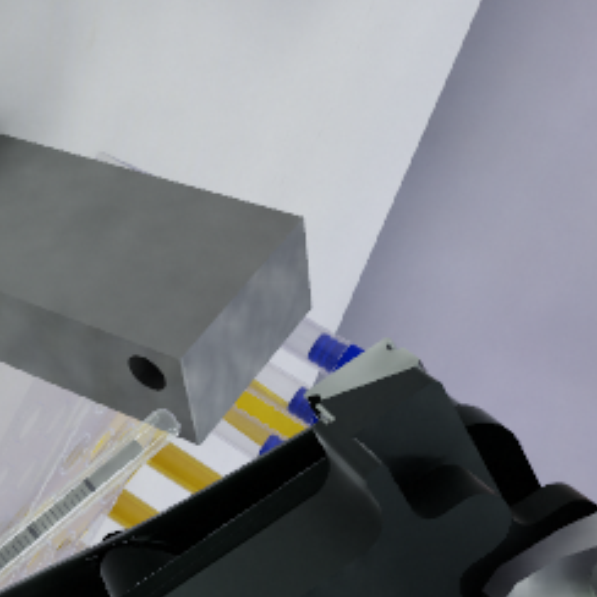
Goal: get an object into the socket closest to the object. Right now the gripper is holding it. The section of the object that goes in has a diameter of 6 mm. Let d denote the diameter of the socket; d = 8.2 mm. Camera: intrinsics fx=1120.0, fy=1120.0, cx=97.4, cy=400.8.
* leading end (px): (173, 417)
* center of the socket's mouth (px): (146, 373)
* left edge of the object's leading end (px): (163, 404)
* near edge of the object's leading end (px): (175, 414)
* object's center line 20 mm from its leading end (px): (87, 488)
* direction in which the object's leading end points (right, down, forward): [0.77, -0.62, 0.14]
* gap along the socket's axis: 0.3 cm
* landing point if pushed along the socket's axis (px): (182, 406)
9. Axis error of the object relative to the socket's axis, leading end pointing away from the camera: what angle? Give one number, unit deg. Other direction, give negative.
-19
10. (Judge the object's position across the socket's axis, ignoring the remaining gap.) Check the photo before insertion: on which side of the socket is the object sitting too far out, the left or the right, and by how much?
The right, 9 mm
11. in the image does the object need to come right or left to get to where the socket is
left
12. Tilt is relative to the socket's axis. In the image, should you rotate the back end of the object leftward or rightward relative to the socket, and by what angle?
Rightward, 10°
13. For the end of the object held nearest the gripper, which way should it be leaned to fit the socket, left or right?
right
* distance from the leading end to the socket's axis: 0.9 cm
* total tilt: 21°
